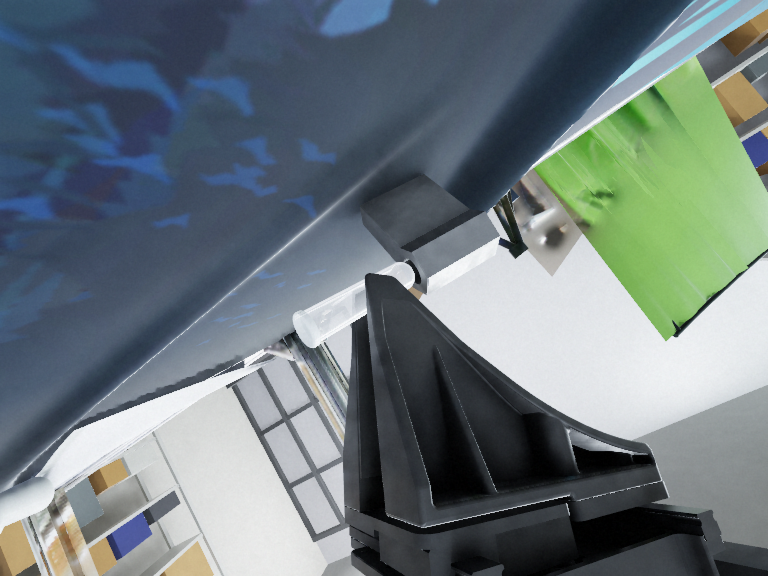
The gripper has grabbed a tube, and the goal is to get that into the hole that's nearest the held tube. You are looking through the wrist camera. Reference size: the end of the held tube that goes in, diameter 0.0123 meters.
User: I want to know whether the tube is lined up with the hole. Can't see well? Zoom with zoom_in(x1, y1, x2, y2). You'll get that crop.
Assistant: zoom_in(330, 230, 450, 350)
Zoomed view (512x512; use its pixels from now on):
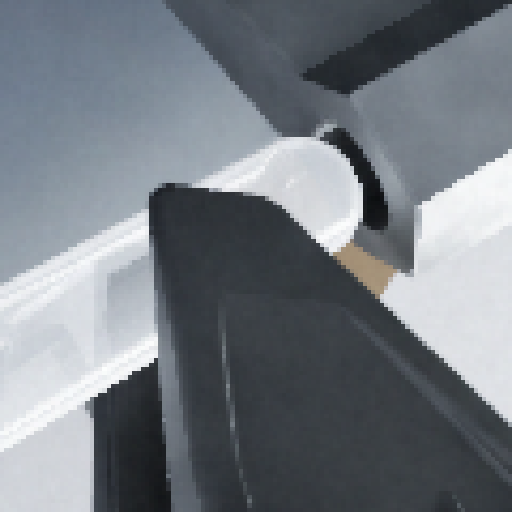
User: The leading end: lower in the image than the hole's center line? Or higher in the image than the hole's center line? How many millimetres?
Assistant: 0.5 mm higher
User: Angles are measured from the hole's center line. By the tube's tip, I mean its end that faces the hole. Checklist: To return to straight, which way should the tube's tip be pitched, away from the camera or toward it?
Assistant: The tip should be pitched 19° toward the camera.
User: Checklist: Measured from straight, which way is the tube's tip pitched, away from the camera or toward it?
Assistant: The tip is pitched 19° away from the camera.
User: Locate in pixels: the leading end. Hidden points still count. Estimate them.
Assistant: (339, 177)
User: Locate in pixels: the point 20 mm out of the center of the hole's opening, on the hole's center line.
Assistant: (185, 271)
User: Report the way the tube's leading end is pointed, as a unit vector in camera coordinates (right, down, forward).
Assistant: [0.72, -0.41, 0.56]
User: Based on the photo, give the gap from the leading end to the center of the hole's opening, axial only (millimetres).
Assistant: 1.3
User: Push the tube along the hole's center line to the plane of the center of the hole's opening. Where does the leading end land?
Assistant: (349, 171)
